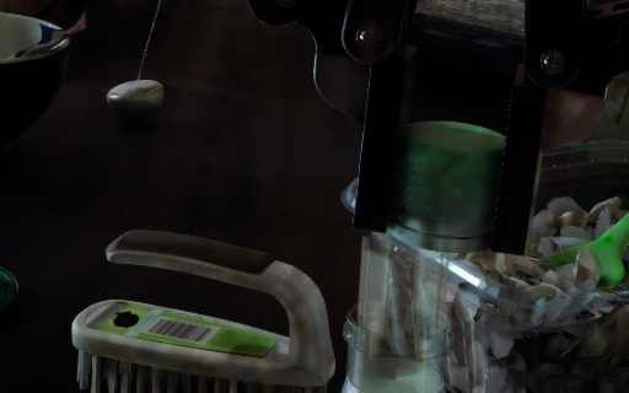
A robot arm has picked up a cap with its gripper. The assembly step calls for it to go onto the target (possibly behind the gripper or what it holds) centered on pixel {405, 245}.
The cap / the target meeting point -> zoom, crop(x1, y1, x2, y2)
crop(290, 90, 550, 350)
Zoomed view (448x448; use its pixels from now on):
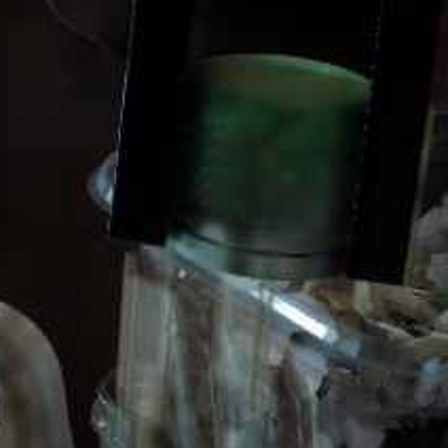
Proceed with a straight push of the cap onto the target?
Not yet. Shift the cap 8.1 mm to the left. Then guide it straight on.
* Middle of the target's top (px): (198, 268)
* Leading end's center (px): (263, 247)
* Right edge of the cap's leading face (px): (359, 257)
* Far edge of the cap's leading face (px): (265, 215)
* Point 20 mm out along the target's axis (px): (210, 120)
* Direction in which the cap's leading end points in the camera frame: [-0.08, 0.94, 0.32]
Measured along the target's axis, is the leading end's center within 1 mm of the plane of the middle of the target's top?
No
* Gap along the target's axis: 3.0 mm
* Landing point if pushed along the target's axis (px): (261, 268)
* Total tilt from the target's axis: 2°
